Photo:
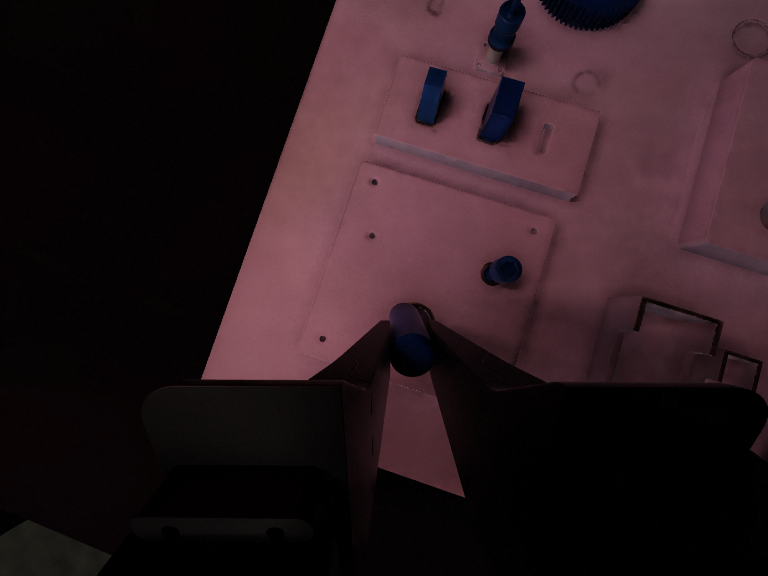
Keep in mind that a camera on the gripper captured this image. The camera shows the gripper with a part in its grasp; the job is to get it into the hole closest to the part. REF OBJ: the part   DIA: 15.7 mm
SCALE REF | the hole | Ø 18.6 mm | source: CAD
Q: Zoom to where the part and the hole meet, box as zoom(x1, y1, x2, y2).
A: zoom(340, 270, 440, 370)
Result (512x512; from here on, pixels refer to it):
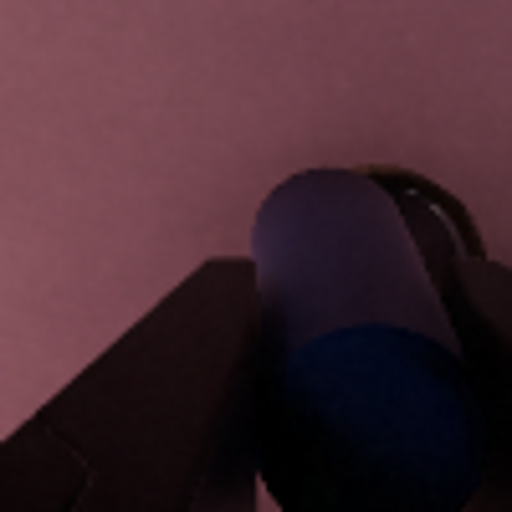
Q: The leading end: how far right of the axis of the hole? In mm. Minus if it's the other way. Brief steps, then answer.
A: Leading end at (327, 241), hole at (381, 274)
Gap along the axis ≈ 3.3 mm
Pushed straight in, it lands at (326, 240)
Its miss has a component of 55.0 px left
Scale that way ≈ 9.65 px/mm
Offset = 55.0 / 9.65 = 5.7 mm
Answer: -5.7
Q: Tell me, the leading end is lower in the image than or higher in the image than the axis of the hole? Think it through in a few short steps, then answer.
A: Leading end at (327, 241), hole at (381, 274)
Gap along the axis ≈ 3.3 mm
Pushed straight in, it lands at (326, 240)
Its miss has a component of 34.8 px up in the image
Scale that way ≈ 9.69 px/mm
Offset = 34.8 / 9.69 = 3.6 mm
Answer: Higher
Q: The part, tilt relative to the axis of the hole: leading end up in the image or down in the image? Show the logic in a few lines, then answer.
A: Leading end at (327, 241)
30 mm back along its center line: (350, 341)
If it were straight, that would be at (348, 257)
The difference has a component of 85.2 px down in the image
At about 12.67 px/mm, that's 85.2 / 12.67 = 6.7 mm
Its rear end leans asin(6.7 / 30) = 13° that way, so its leading end points up in the image
Answer: Up
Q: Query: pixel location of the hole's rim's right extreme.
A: (472, 274)
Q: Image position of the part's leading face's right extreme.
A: (405, 241)
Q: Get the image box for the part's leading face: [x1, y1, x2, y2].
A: [251, 166, 405, 315]
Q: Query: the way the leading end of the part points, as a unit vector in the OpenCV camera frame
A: [0.01, -0.16, 0.99]
